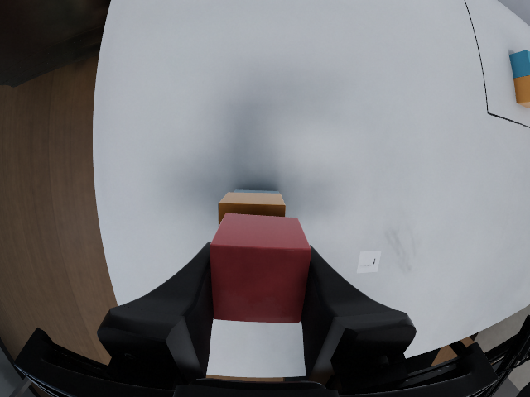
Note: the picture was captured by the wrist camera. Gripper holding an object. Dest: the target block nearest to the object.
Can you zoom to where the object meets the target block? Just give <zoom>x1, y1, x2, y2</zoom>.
<zoom>190, 170, 330, 310</zoom>
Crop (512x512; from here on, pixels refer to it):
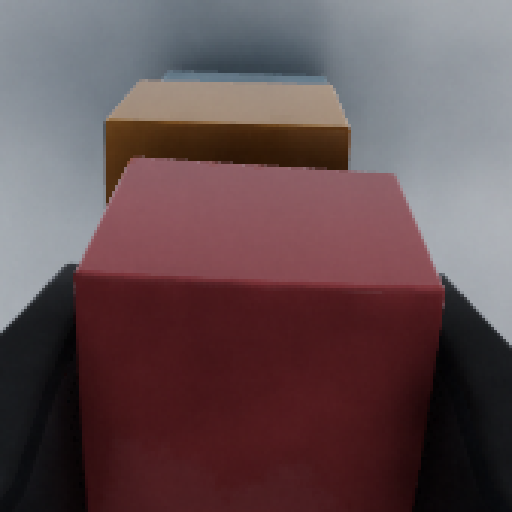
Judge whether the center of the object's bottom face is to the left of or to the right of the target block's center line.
right
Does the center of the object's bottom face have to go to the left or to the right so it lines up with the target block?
left
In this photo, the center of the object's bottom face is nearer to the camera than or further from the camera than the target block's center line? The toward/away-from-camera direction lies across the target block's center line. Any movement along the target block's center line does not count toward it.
further
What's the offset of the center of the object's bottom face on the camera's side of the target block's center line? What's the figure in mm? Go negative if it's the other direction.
-3
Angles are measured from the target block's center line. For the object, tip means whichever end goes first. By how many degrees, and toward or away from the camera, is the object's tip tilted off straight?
3 degrees, toward the camera.
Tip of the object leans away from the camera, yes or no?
No
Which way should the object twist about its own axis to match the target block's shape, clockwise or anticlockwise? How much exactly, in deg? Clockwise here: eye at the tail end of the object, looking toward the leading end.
anticlockwise, 1°
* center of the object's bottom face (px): (258,285)
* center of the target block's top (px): (224,241)
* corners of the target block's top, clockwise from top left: (101,118), (353,126), (340,352), (107,344)
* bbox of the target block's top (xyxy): [101, 118, 353, 352]
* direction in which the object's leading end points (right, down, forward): [-0.01, -0.24, 0.97]
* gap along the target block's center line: 10 mm
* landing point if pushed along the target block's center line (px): (258,261)
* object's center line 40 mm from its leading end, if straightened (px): (254,420)
